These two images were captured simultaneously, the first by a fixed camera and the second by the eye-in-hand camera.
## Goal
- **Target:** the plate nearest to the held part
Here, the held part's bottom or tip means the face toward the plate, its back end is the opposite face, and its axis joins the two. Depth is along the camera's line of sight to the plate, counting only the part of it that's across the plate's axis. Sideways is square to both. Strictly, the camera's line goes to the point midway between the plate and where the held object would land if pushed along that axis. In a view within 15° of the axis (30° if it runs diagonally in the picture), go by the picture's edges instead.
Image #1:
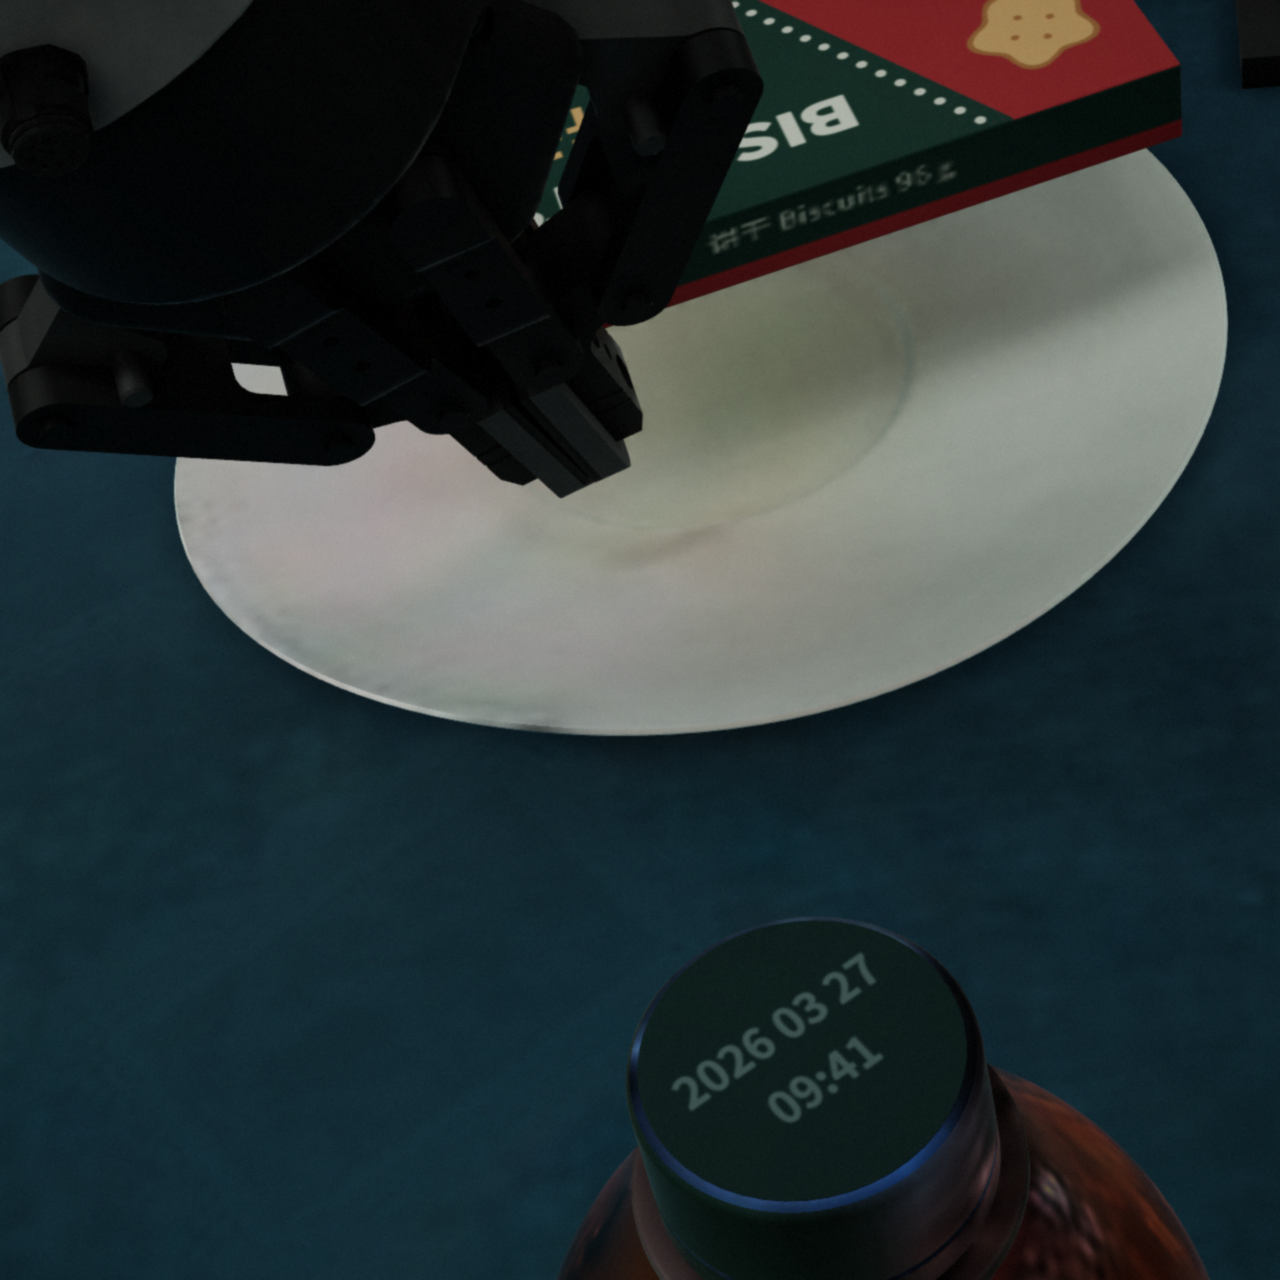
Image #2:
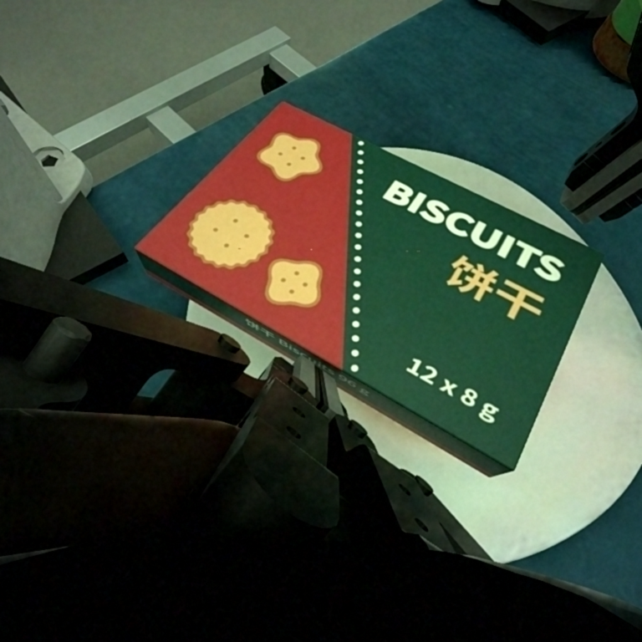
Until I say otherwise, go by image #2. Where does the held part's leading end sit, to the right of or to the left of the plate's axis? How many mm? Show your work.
Bottom at (373, 275), plate at (425, 321)
Gap along the axis ≈ 35.4 mm
Pushed straight in, it lands at (358, 315)
Its miss has a component of 61.9 px left
Scale that way ≈ 2.18 px/mm
Offset = 61.9 / 2.18 = 28.4 mm
=> left, 28.4 mm
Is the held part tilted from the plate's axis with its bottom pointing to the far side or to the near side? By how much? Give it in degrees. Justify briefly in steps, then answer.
If it were straight, the held part would be seen about 33° from end-on
It's seen about 34° from end-on
Its back end leans 34 - 33 = 1° to the far side, so its bottom points to the near side
=> near side, 1°
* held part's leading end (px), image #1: (765, 122)
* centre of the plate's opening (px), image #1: (681, 341)
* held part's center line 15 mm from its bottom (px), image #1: (754, 60)
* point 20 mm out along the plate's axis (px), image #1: (664, 265)
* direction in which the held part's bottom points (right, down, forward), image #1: [0.17, 0.67, 0.73]
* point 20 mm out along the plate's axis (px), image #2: (439, 301)
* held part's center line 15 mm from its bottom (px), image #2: (381, 254)
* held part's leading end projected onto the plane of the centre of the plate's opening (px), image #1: (789, 259)
